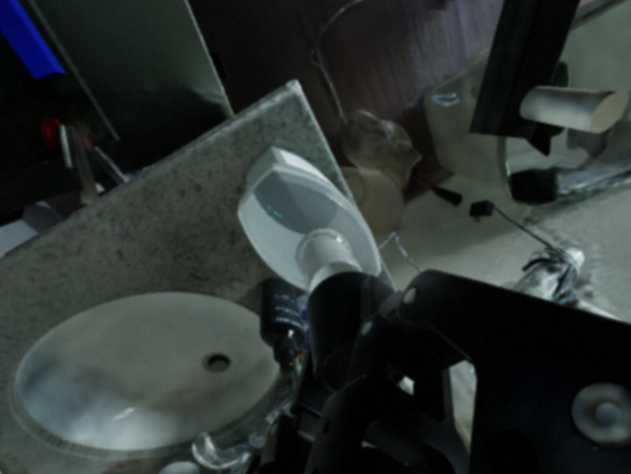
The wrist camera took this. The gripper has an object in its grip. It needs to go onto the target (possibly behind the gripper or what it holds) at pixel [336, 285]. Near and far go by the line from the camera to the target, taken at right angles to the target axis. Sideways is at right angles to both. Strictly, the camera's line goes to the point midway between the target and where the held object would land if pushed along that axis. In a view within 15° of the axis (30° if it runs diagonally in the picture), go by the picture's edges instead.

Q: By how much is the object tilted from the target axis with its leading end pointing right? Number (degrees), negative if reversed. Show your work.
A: Leading end at [347, 305]
20 mm back along its center line: [354, 333]
If it were straight, that would be at [358, 329]
The difference has a component of 5.0 px left
At about 2.21 px/mm, that's 5.0 / 2.21 = 2.3 mm
Its rear end leans asin(2.3 / 20) = 7° that way, so its leading end points right
Answer: 7
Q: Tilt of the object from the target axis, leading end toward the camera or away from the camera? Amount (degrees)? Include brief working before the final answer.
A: If it were straight, the object would be seen about 38° from end-on
It's seen about 41° from end-on
Its rear end leans 41 - 38 = 3° away from the camera, so its leading end points toward the camera
Answer: toward, 3 deg
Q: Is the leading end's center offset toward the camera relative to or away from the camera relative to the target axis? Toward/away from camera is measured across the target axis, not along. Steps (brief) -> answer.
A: Leading end at [347, 305], target at [336, 285]
Gap along the axis ≈ 31.3 mm
Pushed straight on, it lands at [333, 276]
Its miss has a component of 10.2 px toward the camera
Scale that way ≈ 1.4 px/mm
Offset = 10.2 / 1.4 = 7.3 mm
Answer: toward
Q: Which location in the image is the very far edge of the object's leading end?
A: [359, 331]
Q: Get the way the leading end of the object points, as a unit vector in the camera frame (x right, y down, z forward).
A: [-0.17, -0.57, 0.80]
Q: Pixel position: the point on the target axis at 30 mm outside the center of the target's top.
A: [350, 314]
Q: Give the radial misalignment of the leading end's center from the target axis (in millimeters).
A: 7.3 mm
